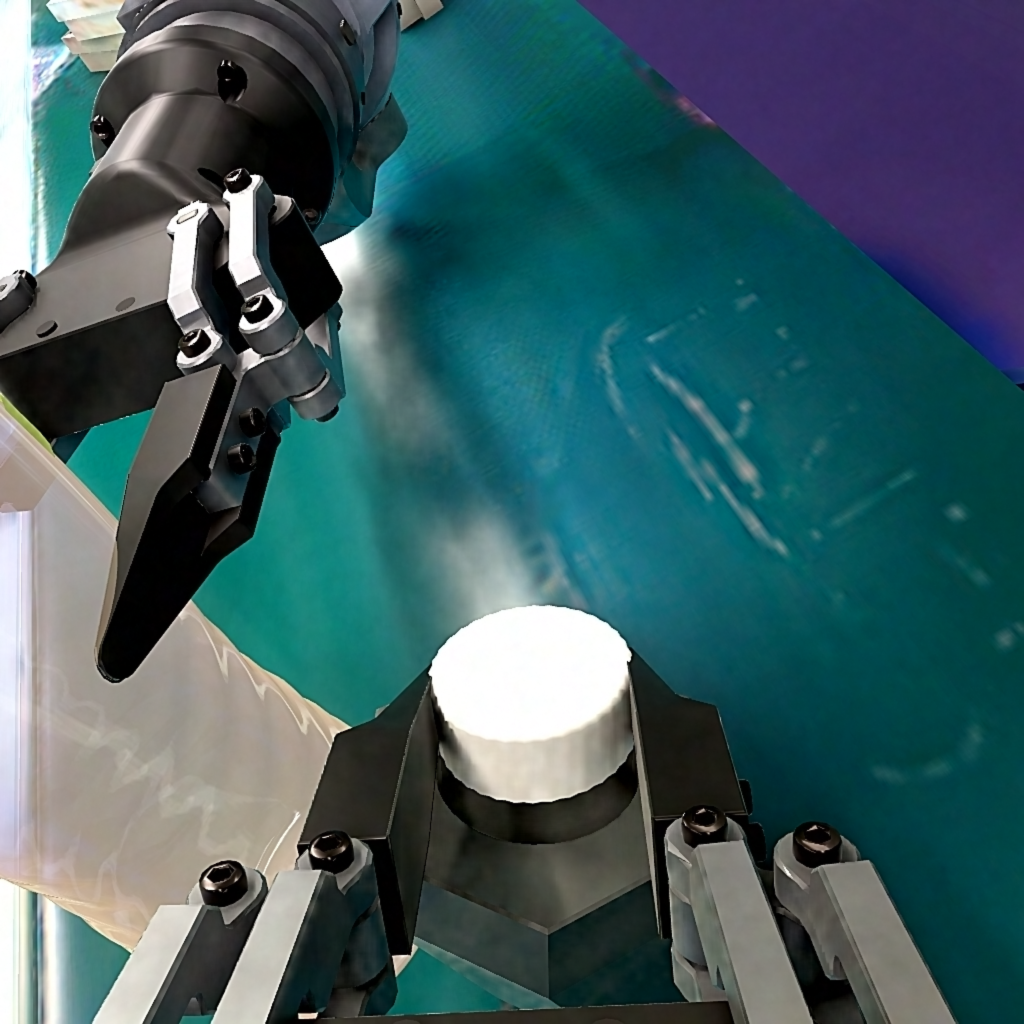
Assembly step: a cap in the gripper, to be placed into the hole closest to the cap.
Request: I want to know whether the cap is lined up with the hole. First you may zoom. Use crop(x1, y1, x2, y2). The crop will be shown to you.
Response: crop(340, 580, 760, 1000)
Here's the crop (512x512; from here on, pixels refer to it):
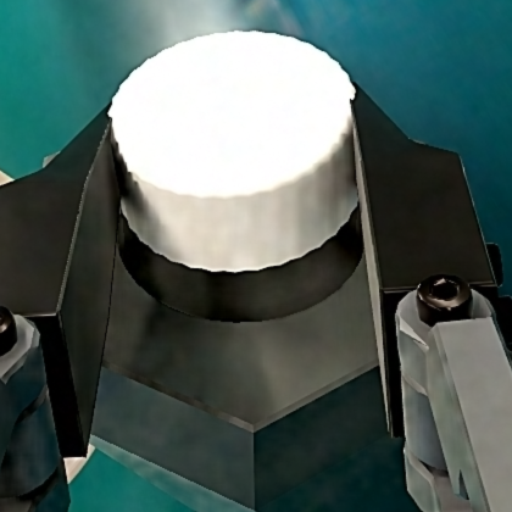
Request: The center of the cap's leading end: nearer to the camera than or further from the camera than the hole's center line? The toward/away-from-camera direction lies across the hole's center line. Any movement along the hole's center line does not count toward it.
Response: Nearer
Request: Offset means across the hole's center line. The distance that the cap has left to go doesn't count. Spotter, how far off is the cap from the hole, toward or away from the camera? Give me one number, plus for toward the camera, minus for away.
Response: +1.9 mm
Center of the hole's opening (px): [240, 226]
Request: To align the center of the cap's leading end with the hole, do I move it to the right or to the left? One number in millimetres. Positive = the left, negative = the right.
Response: 0.1
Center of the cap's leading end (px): [240, 180]
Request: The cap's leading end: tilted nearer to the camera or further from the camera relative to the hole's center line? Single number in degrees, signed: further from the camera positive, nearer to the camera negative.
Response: 1.7
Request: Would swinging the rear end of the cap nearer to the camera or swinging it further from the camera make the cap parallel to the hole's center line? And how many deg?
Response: Further, 1.7 degrees
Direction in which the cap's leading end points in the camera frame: [0.11, 0.85, 0.51]
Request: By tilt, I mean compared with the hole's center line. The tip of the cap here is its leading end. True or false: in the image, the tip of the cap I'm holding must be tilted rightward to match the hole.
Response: False
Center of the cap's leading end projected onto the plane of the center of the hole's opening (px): [241, 235]
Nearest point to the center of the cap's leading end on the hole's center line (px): [239, 172]
